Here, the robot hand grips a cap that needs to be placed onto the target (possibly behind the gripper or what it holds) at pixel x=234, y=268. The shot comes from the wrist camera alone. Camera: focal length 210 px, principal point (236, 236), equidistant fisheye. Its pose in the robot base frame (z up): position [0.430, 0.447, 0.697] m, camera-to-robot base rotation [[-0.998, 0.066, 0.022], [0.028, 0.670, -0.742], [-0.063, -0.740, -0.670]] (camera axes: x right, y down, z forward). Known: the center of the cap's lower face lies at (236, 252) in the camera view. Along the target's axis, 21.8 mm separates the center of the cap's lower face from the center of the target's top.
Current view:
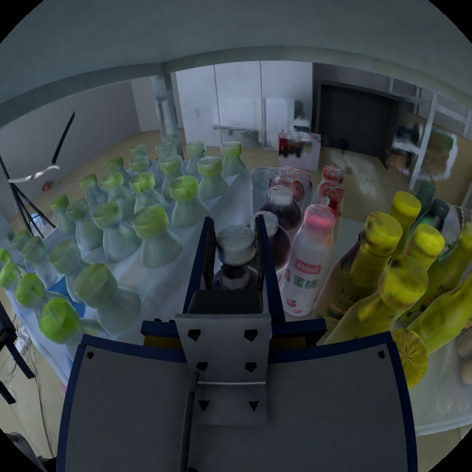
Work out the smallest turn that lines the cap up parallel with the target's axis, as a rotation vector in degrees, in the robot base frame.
[0, 0, 0]

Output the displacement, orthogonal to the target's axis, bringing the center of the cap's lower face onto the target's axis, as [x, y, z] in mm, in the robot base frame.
[3.3, 0.1, 0.0]

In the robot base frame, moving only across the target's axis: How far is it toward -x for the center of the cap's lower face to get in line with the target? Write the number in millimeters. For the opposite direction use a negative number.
-3
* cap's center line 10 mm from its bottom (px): (235, 243)
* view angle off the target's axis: 39°
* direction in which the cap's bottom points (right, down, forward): [0.07, 0.74, 0.67]
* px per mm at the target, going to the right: 1.1
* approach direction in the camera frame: [0.06, 0.74, 0.67]
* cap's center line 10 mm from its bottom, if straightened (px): (235, 243)
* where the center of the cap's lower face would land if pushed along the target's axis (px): (237, 268)
